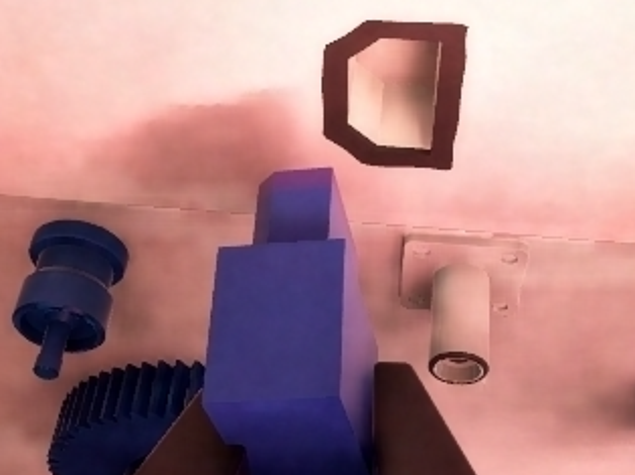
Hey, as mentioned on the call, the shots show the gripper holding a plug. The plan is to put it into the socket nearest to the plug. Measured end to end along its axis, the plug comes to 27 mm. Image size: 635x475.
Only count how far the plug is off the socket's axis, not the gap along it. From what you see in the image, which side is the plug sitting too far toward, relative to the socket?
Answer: The left

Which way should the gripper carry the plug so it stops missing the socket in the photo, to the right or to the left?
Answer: It should carry it to the right.

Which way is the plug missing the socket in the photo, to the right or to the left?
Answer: It's missing it to the left.

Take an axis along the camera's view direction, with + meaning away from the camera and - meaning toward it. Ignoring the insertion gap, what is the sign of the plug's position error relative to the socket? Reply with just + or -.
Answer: +

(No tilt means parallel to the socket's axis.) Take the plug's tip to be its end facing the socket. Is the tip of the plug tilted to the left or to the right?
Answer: The tip is tilted to the left.

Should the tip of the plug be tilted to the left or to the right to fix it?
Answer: The tip should be tilted to the right.

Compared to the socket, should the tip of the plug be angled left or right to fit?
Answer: Right.
